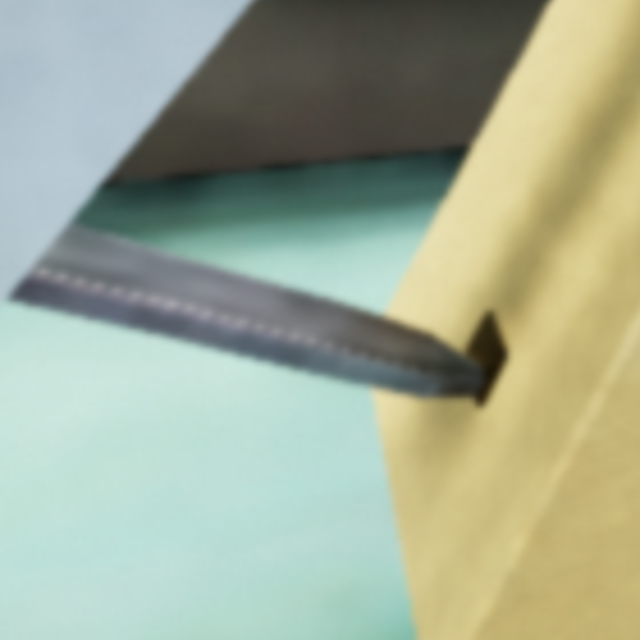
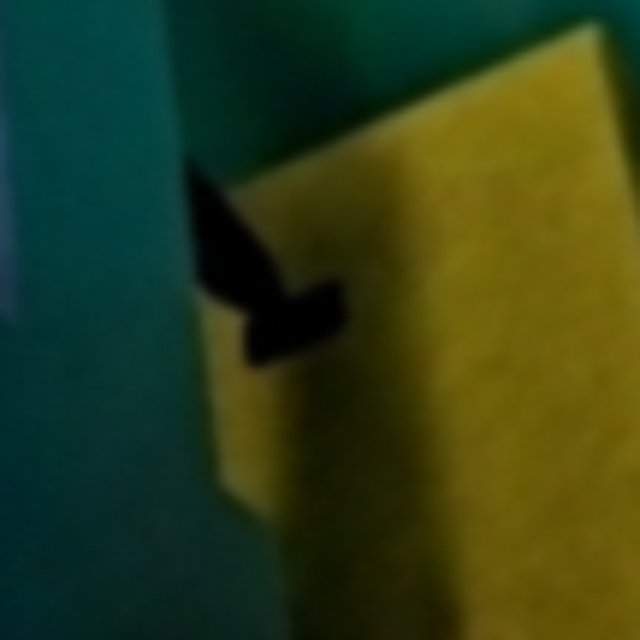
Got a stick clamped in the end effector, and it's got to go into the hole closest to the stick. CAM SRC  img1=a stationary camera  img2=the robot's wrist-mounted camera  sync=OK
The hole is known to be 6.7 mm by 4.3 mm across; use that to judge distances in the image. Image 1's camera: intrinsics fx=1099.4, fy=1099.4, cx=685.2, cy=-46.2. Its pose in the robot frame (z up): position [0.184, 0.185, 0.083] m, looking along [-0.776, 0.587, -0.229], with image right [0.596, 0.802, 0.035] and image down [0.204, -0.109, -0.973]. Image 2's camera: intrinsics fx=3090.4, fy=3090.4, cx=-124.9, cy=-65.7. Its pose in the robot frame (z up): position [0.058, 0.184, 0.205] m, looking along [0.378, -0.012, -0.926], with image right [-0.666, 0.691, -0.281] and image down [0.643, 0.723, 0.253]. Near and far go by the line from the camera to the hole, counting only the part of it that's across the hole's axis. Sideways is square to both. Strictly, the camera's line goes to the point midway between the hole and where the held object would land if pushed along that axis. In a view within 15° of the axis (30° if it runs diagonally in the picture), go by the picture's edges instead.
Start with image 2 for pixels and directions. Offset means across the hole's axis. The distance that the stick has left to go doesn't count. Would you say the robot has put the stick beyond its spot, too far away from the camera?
Yes

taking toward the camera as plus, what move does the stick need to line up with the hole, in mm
+2 mm

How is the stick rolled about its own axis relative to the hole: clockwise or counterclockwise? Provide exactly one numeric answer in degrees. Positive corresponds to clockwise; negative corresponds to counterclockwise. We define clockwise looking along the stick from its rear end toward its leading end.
14
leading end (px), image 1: [478, 381]
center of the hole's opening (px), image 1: [484, 357]
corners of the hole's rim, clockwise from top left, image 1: [489, 304], [510, 357], [479, 414], [461, 356]
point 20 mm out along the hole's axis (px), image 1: [191, 271]
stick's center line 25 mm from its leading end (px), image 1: [91, 277]
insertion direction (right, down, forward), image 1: [0.80, 0.42, 0.43]
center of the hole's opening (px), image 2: [293, 325]
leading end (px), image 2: [276, 315]
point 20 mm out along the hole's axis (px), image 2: [110, 113]
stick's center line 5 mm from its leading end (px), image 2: [232, 265]
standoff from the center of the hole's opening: 0 mm
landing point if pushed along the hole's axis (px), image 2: [277, 316]
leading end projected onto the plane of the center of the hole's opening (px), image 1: [479, 381]

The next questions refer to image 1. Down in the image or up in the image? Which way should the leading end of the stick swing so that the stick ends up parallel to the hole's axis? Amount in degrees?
down, 1°

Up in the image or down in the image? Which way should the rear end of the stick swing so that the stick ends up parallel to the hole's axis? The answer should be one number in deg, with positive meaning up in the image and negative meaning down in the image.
1
